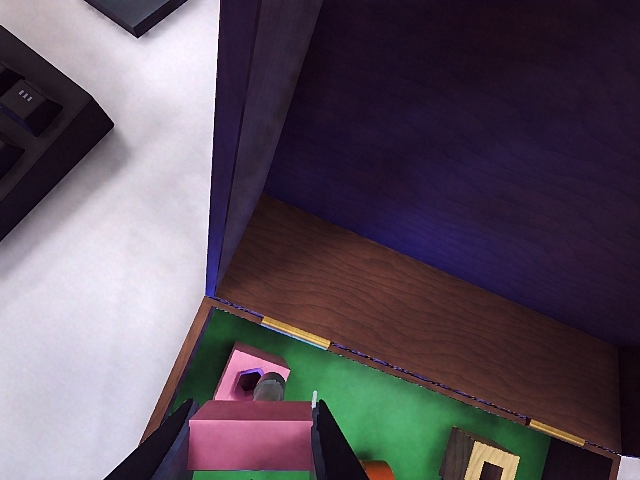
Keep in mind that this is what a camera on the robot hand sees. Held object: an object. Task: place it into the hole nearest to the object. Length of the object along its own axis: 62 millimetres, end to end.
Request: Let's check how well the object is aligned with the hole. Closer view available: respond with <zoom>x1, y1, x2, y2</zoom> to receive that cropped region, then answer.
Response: <zoom>190, 310, 320, 440</zoom>
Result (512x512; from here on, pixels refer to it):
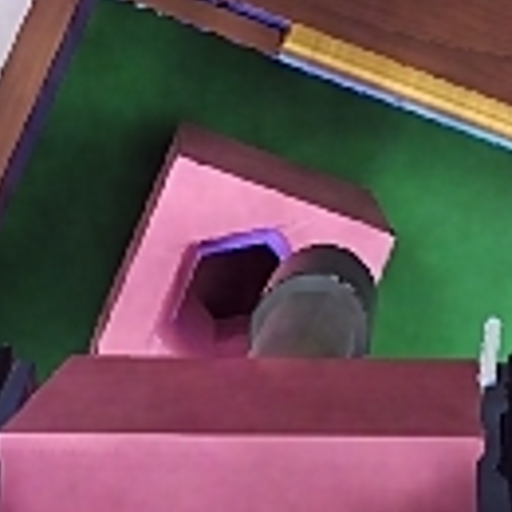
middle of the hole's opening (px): [241, 312]
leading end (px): [322, 301]
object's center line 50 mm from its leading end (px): [261, 467]
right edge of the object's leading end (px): [378, 300]
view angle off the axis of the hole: 15 deg
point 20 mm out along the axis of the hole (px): [245, 369]
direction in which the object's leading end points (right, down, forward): [-0.04, 0.16, 0.99]
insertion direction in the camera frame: [-0.20, 0.11, 0.97]
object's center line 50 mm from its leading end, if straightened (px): [374, 492]
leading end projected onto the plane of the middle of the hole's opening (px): [314, 271]
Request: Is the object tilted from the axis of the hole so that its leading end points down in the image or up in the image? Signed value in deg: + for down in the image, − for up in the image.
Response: 2
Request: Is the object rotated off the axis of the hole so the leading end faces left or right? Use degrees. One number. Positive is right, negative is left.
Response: 9
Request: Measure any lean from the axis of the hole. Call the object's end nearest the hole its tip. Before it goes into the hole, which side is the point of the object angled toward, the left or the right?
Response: It's angled toward the right.
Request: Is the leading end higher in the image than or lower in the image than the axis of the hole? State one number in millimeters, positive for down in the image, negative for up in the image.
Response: -3.8
